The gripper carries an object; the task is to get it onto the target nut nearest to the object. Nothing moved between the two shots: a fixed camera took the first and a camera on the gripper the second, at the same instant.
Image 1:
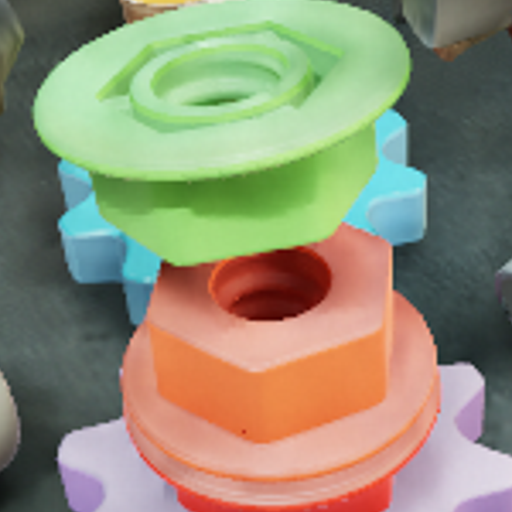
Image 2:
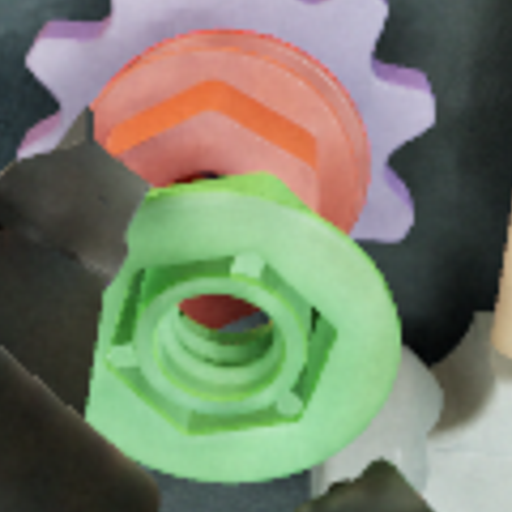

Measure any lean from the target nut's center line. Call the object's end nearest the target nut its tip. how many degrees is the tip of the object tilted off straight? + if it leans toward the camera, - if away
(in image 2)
+7°
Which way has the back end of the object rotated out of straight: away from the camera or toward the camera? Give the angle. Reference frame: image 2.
Away from the camera, 7°
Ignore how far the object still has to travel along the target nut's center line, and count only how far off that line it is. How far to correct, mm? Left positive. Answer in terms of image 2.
3.0 mm
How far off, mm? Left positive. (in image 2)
-3.0 mm
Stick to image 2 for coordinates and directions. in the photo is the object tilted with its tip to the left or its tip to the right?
right
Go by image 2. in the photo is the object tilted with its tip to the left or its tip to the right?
right
